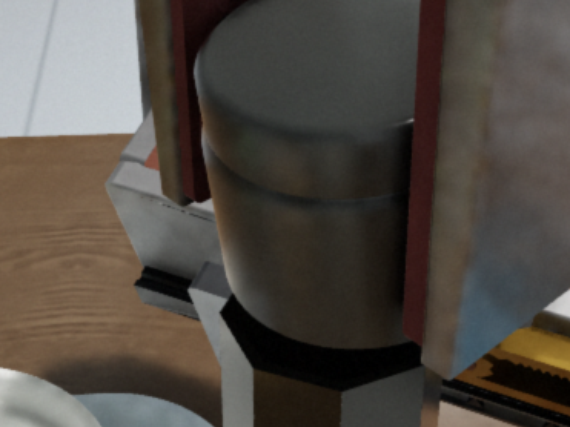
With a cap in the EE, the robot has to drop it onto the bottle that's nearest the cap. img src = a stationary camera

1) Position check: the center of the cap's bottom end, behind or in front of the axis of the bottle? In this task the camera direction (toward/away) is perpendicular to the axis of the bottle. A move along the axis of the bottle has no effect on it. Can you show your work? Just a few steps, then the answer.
Bottom at (363, 245), bottle at (334, 310)
Gap along the axis ≈ 7.0 mm
Pushed straight on, it lands at (361, 293)
Its miss has a component of 17.8 px away from the viewer
Scale that way ≈ 5.66 px/mm
Offset = 17.8 / 5.66 = 3.1 mm
Answer: Behind

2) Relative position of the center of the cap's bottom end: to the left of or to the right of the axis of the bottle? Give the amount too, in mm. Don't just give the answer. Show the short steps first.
Bottom at (363, 245), bottle at (334, 310)
Gap along the axis ≈ 7.0 mm
Pushed straight on, it lands at (361, 293)
Its miss has a component of 26.2 px to the right
Scale that way ≈ 8.79 px/mm
Offset = 26.2 / 8.79 = 3.0 mm
Answer: Right, 3.0 mm

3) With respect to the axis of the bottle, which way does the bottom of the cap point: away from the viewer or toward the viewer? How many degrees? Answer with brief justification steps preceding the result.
If it were straight, the cap would be seen about 53° from end-on
It's seen about 48° from end-on
Its top leans 53 - 48 = 5° toward the viewer, so its bottom points away from the viewer
Answer: Away, 5°

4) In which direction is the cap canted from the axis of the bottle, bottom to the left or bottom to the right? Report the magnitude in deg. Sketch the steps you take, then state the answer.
Bottom at (363, 245)
20 mm back along its center line: (351, 99)
If it were straight, that would be at (371, 89)
The difference has a component of 19.7 px to the left
At about 9.8 px/mm, that's 19.7 / 9.8 = 2.0 mm
Its top leans asin(2.0 / 20) = 6° that way, so its bottom points to the right
Answer: Right, 6°
